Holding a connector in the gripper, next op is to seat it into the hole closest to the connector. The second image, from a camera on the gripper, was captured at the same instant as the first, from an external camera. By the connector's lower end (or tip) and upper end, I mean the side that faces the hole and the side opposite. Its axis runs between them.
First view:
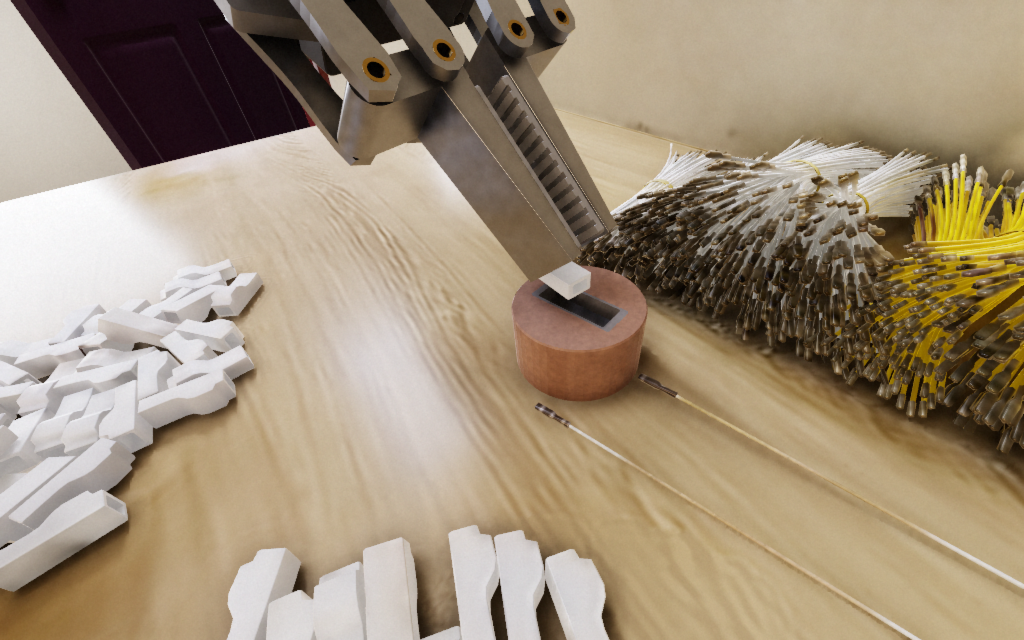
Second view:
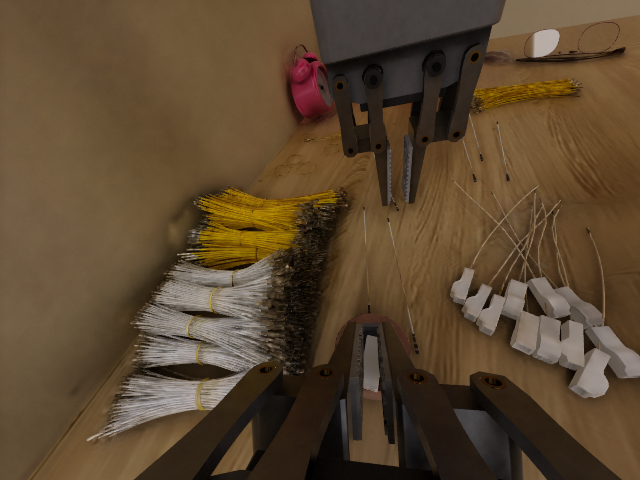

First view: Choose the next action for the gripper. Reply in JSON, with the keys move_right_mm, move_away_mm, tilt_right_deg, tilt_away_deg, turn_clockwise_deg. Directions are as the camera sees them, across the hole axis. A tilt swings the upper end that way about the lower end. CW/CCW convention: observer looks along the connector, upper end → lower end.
{"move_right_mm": 8.3, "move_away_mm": -6.4, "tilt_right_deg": 1, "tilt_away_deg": 1, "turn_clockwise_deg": -12}

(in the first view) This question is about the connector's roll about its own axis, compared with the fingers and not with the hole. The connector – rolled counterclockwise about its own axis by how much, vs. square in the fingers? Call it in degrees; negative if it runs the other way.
-12
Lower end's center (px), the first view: [553, 276]
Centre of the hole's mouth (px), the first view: [577, 302]
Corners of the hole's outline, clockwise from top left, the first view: [537, 295], [556, 281], [620, 310], [603, 327]
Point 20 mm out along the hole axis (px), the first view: [579, 253]
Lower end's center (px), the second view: [372, 363]
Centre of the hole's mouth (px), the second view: [371, 348]
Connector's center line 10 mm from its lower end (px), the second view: [371, 358]
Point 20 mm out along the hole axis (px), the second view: [370, 336]
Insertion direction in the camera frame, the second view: [0.20, 0.66, 0.72]
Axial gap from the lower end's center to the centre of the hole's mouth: 7 mm
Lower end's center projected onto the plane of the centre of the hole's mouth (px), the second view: [372, 367]
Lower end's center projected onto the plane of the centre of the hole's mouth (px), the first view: [554, 291]
